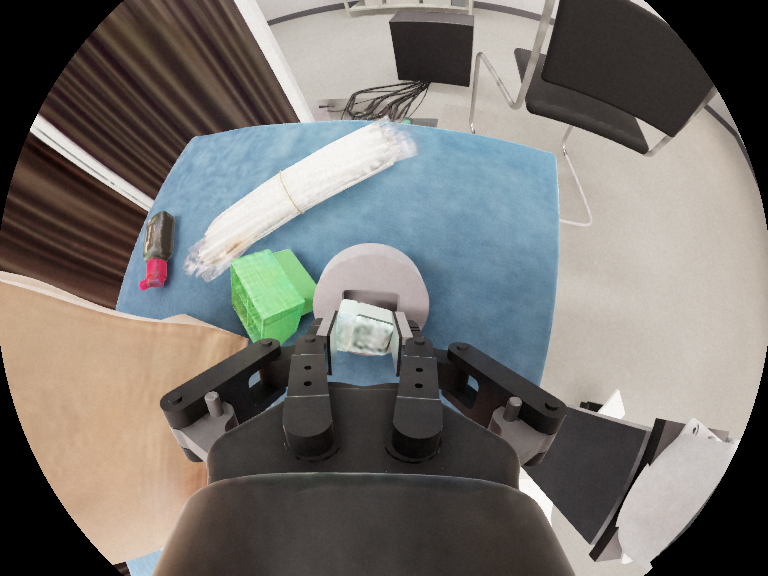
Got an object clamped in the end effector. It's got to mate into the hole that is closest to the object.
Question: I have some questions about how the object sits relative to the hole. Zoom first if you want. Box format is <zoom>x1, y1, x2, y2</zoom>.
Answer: <zoom>280, 260, 410, 390</zoom>
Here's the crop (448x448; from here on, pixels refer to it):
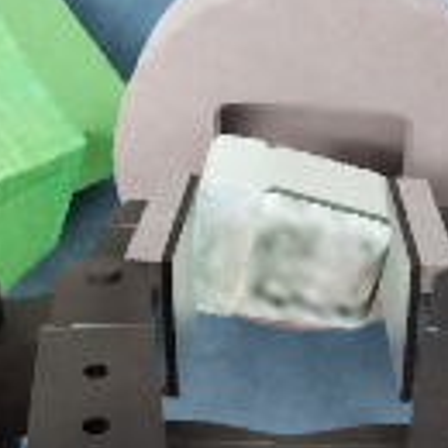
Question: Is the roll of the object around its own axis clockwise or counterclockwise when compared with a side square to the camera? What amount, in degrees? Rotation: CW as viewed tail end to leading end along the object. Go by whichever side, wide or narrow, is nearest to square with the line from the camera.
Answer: clockwise, 11°
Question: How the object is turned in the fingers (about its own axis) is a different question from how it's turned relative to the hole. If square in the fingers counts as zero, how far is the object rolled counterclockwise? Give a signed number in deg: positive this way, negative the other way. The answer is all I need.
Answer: -11
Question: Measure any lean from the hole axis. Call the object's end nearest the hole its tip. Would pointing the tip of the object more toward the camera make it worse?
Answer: No
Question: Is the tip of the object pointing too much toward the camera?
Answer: No
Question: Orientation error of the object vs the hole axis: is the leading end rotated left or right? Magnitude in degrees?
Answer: 0°
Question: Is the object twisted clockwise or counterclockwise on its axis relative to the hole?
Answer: clockwise
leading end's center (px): (289, 208)
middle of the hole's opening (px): (313, 173)
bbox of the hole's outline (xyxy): [213, 102, 414, 239]
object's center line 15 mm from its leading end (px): (288, 250)
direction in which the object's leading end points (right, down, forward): [-0.05, -0.36, 0.93]
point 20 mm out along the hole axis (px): (313, 230)
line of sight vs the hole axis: 30°
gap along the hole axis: 12.5 mm
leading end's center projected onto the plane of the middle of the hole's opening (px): (291, 174)
